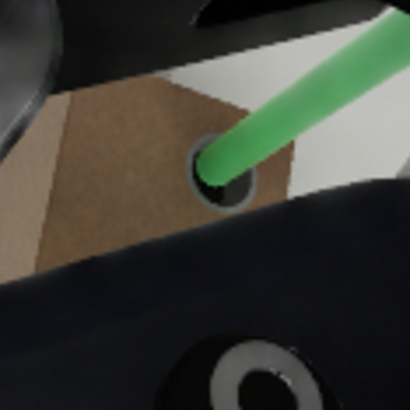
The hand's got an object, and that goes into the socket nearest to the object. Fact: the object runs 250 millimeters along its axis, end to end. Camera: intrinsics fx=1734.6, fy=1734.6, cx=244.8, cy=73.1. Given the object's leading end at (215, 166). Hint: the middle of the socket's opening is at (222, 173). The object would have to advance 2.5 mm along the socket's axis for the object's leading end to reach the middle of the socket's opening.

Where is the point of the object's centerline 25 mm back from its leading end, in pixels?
(252, 142)
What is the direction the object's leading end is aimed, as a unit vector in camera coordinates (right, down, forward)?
[-0.28, 0.22, 0.93]
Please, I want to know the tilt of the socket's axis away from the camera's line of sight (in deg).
33°
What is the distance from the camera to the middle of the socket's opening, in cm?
33.8 cm
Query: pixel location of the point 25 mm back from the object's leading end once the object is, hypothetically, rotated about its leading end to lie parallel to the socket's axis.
(284, 136)
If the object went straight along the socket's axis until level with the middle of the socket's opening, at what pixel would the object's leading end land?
(209, 169)
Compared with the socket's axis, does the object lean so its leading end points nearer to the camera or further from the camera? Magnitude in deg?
further, 15°
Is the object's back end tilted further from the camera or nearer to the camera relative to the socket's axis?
nearer
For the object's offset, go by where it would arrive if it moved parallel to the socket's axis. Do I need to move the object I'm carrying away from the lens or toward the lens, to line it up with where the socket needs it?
I need to move it away from the lens.
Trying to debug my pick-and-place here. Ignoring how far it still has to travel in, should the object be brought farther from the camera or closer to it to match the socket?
Farther
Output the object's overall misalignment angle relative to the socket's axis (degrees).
15°
